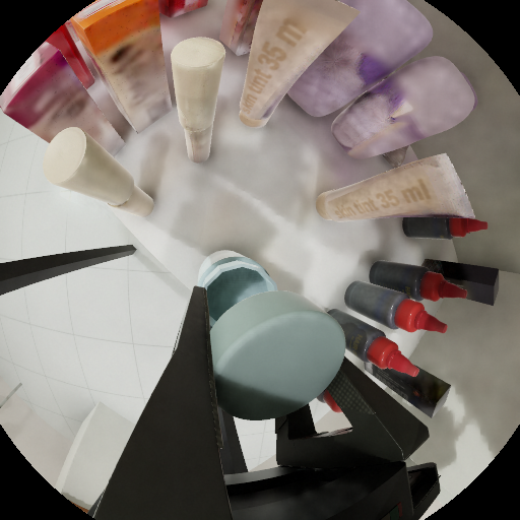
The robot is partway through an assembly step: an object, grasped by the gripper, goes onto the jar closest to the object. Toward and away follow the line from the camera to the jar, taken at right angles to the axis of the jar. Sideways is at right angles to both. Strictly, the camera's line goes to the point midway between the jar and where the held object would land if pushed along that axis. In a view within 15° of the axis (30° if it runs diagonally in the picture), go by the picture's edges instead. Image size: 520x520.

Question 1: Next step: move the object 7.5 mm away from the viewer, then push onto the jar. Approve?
Not yet. That move goes the wrong way. Swing the object's rear end 9° toward the viewer, pivoting on its leading end. Move the object 7.5 mm toward the viewer. Then slide it straight on.
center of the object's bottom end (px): [266, 346]
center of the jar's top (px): [241, 304]
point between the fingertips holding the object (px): [247, 304]
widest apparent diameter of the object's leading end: 123 px
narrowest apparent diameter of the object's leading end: 91 px
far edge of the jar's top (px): [259, 335]
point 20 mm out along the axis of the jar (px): [251, 321]
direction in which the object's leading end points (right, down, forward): [-0.34, -0.24, 0.91]
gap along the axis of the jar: 27.4 mm
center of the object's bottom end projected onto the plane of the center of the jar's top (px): [249, 317]
